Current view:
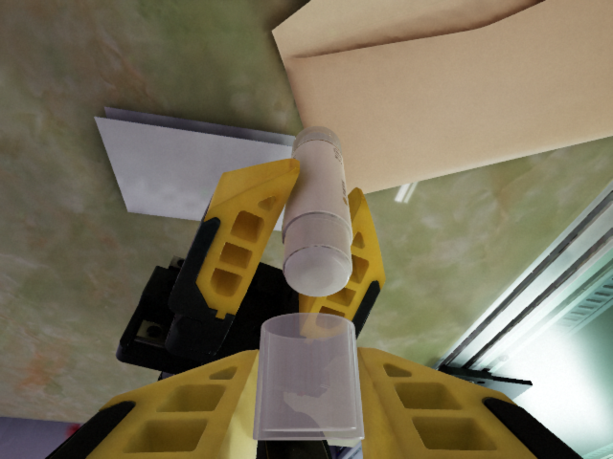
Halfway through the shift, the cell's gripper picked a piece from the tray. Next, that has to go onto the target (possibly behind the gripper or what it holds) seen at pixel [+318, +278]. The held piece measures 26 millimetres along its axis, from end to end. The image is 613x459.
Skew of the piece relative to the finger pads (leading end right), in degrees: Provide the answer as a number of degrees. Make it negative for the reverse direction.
0
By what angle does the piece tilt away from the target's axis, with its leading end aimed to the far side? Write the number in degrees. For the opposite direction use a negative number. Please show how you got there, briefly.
If it were straight, the piece would be seen about 56° from end-on
It's seen about 74° from end-on
Its tail end leans 74 - 56 = 18° to the far side, so its leading end points to the near side
Final answer: -18
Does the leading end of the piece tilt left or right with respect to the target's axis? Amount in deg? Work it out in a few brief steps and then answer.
Leading end at (307, 327)
20 mm back along its center line: (308, 409)
If it were straight, that would be at (308, 402)
The difference has a component of 0.1 px left
At about 4.25 px/mm, that's 0.1 / 4.25 = 0.0 mm
Its tail end leans asin(0.0 / 20) = 0° that way
Final answer: 0°
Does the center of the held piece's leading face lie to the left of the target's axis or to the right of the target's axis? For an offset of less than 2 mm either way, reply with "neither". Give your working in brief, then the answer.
Leading end at (307, 327), target at (318, 278)
Gap along the axis ≈ 16.9 mm
Pushed straight on, it lands at (307, 280)
Its miss has a component of 10.2 px left
Scale that way ≈ 3.2 px/mm
Offset = 10.2 / 3.2 = 3.2 mm
Final answer: left
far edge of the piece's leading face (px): (308, 339)
